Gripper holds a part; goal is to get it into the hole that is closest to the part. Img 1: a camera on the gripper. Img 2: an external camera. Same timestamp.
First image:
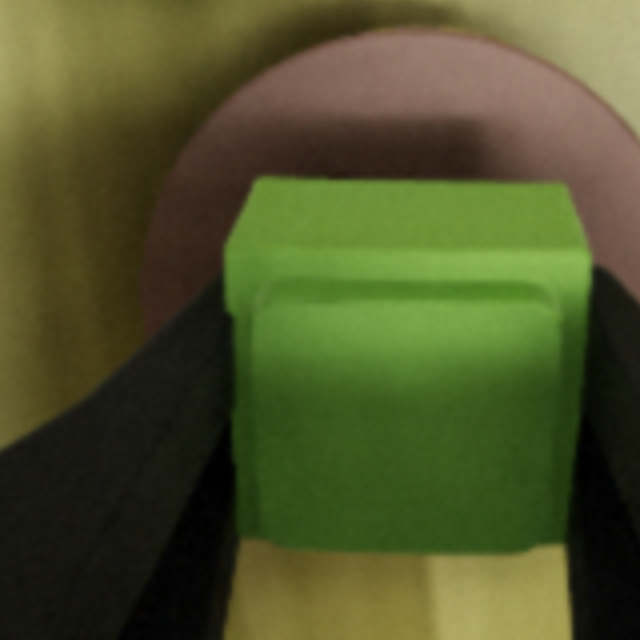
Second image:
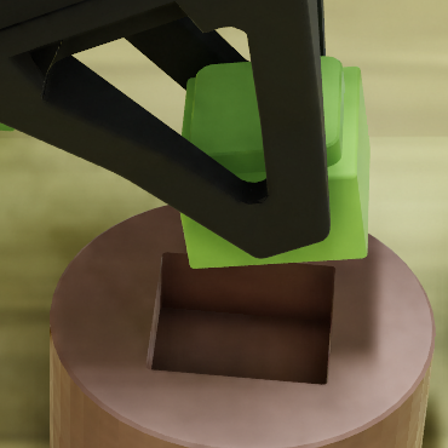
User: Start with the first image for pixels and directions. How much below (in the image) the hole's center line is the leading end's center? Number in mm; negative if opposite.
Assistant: -6
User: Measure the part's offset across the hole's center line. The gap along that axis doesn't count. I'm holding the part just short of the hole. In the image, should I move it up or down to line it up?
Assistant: down
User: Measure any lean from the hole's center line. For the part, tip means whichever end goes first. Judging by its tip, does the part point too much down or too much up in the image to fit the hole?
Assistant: up
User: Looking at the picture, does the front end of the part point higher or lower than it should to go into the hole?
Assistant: higher
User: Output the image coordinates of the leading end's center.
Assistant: (408, 321)
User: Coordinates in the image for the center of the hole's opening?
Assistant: (414, 307)
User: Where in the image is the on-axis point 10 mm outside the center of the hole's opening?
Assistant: (412, 328)
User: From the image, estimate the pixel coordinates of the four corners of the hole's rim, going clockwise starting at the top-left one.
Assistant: (288, 174), (551, 185), (536, 430), (282, 419)
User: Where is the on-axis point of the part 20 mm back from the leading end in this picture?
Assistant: (404, 416)
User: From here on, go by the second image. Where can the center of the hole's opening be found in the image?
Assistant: (242, 316)
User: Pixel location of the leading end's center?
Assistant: (281, 207)
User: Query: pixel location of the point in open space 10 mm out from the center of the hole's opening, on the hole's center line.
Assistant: (245, 276)
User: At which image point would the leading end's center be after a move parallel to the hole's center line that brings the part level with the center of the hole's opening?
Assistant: (273, 318)
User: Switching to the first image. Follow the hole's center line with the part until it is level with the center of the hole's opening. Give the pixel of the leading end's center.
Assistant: (414, 265)
